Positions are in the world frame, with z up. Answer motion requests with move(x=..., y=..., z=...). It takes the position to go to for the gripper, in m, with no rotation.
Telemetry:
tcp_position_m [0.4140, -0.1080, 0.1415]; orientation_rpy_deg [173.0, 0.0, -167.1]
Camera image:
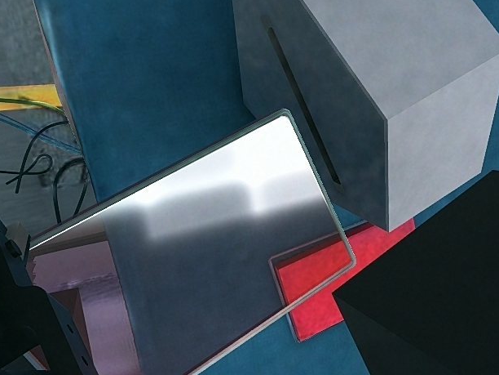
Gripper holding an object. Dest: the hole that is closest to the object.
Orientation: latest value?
[173.0, 0.0, -167.1]
